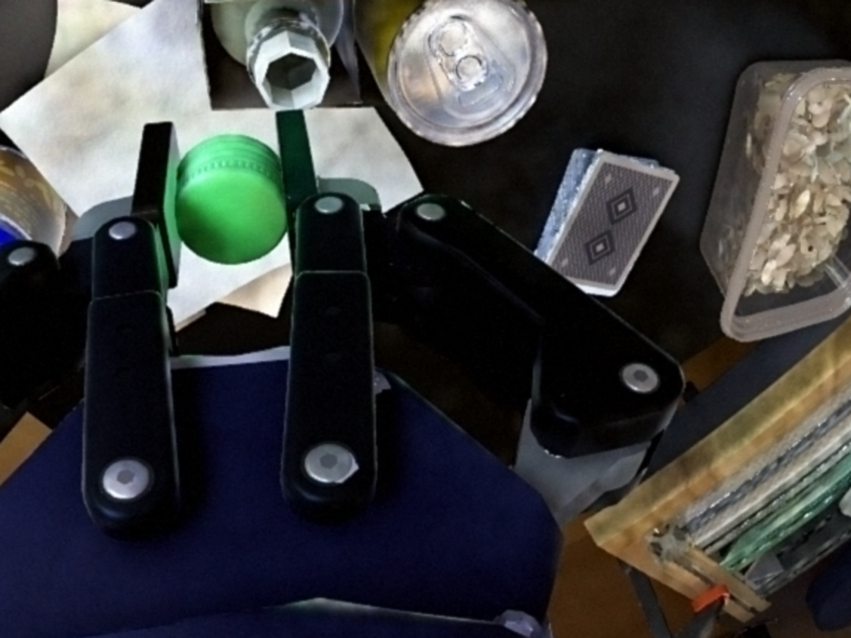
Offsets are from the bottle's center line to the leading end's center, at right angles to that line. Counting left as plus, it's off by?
18.6 mm
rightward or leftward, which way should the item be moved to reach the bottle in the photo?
rightward
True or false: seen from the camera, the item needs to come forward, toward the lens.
True
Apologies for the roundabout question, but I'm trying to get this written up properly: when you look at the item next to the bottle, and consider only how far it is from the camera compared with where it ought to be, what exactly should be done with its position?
Move it closer to the camera
